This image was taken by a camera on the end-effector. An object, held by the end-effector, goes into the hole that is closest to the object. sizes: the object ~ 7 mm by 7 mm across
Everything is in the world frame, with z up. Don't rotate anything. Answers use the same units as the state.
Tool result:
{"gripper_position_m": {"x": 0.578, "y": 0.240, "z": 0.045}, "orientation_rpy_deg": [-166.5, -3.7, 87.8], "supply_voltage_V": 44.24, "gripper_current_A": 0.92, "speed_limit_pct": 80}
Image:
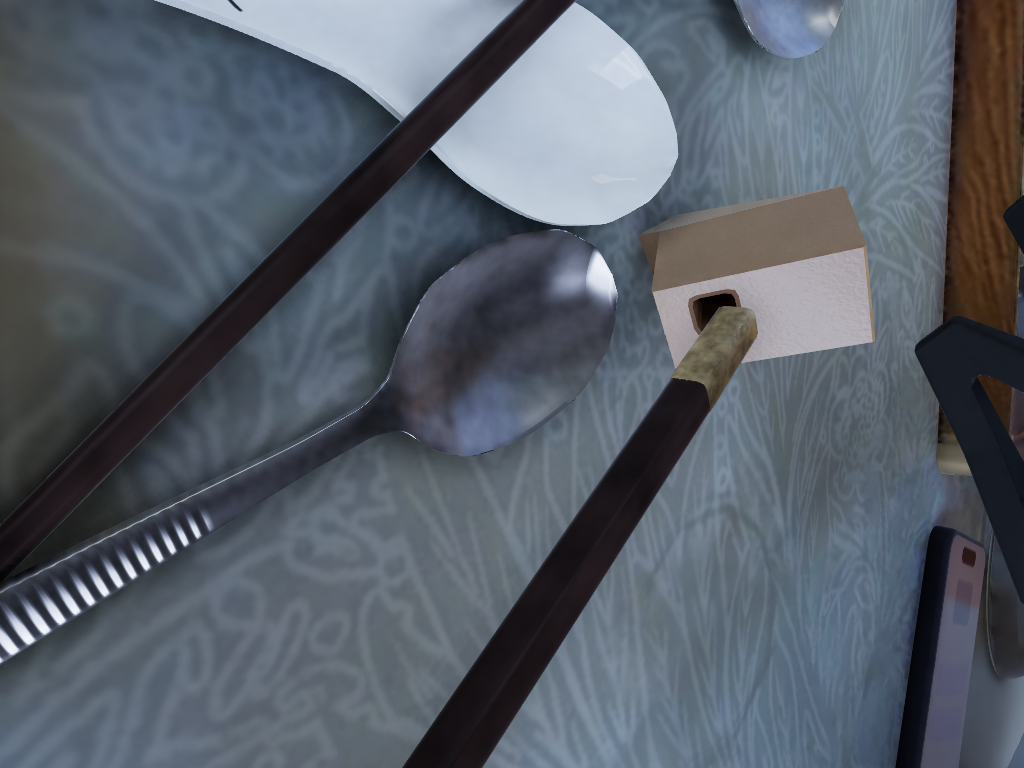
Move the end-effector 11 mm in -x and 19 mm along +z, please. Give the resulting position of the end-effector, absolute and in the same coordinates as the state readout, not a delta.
{"x": 0.567, "y": 0.240, "z": 0.064}
